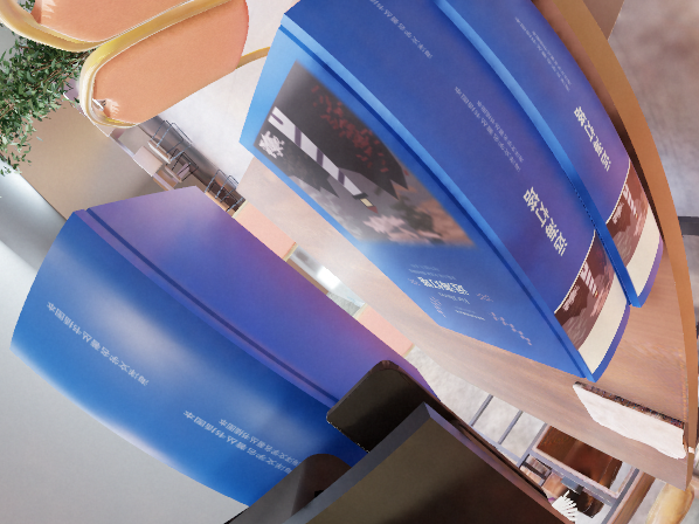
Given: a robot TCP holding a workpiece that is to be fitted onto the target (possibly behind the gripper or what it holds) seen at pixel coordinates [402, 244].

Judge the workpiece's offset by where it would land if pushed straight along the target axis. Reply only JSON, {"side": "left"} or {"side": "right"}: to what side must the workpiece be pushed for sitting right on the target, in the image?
{"side": "left"}
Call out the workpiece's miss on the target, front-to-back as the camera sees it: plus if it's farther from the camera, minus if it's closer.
-6.9 mm
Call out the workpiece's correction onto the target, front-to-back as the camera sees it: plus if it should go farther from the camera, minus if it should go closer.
+6.9 mm
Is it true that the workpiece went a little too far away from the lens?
No
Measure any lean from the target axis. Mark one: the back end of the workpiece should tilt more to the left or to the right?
right
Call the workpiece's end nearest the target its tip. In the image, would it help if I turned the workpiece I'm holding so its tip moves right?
No
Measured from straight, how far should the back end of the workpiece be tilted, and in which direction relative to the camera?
12.5°, toward the camera
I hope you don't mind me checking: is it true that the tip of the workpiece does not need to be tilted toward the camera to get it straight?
Yes
